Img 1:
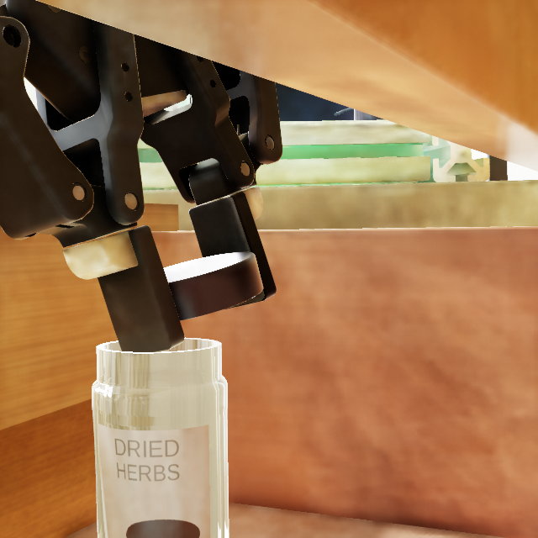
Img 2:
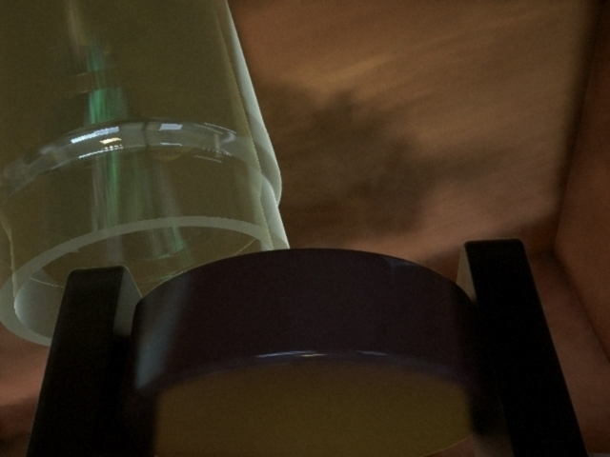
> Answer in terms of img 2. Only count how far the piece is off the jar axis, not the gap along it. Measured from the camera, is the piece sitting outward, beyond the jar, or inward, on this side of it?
Inward

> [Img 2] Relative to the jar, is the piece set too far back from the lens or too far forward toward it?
Too far forward toward the lens, 0.8 mm.

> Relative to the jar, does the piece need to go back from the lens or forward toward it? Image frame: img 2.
Back from the lens, 0.8 mm.

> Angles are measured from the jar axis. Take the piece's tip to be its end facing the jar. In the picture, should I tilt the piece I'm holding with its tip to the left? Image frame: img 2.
Yes

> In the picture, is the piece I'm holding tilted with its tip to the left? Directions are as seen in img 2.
No

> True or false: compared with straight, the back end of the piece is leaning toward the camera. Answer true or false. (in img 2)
true

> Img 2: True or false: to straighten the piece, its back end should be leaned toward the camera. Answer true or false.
false

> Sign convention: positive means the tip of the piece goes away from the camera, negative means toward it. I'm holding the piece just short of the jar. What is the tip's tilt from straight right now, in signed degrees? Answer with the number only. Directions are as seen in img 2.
5

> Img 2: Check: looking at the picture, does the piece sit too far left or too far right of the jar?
Too far right

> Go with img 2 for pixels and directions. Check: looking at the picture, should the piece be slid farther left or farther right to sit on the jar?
Farther left
